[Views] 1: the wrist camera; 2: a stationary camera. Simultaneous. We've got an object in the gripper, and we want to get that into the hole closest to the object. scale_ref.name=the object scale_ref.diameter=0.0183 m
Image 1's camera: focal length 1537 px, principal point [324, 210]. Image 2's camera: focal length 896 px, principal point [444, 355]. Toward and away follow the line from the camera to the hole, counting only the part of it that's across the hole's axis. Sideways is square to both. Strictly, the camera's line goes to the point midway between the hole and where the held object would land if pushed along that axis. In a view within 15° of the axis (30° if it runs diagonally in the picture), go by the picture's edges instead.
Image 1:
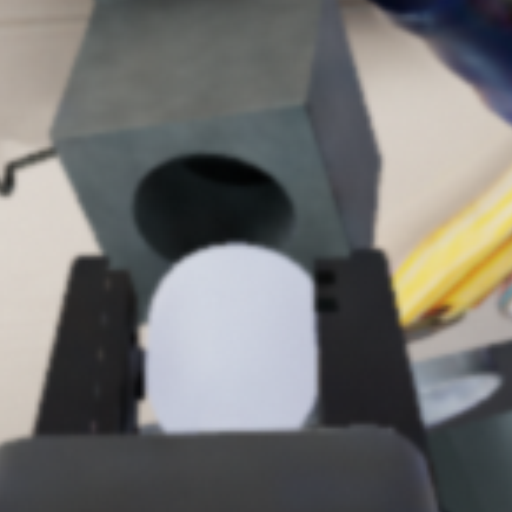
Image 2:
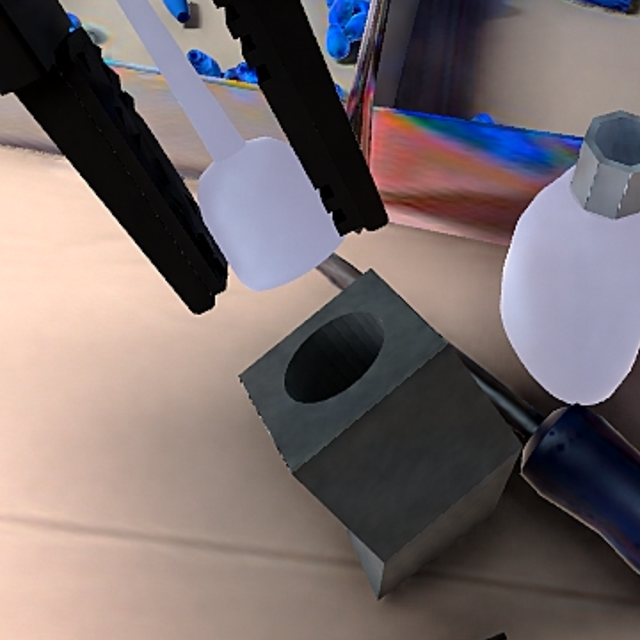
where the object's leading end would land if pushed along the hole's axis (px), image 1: [258, 204]
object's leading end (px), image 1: [238, 313]

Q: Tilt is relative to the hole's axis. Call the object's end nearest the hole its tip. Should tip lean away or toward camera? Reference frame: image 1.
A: toward
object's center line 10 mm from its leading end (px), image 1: [232, 373]
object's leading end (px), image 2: [296, 254]

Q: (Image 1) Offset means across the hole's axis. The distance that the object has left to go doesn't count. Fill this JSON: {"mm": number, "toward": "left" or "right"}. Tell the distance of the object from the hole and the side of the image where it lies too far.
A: {"mm": 4.7, "toward": "right"}

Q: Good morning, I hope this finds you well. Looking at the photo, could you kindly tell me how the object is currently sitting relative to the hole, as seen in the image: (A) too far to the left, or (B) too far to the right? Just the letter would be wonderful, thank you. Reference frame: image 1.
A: B
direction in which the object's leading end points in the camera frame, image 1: [0.01, -0.55, 0.84]
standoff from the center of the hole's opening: 17.5 mm
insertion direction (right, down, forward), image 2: [0.47, 0.64, 0.61]
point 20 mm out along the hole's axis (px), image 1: [187, 343]

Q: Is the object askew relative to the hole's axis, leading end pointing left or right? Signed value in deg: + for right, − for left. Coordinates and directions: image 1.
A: -2.5
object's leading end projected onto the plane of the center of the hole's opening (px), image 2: [358, 330]
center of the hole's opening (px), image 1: [214, 217]
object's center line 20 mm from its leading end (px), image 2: [221, 138]
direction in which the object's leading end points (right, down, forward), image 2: [0.44, 0.75, 0.50]

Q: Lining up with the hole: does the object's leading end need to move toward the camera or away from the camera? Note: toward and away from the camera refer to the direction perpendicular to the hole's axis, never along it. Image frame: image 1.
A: away

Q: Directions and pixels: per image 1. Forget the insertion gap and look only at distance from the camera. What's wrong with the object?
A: Too close to the camera.
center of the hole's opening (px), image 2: [333, 356]
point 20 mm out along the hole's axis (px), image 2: [258, 269]

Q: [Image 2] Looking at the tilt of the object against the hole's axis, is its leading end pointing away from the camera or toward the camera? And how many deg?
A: toward, 7.3 degrees

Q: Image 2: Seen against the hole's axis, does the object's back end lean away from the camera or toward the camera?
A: away
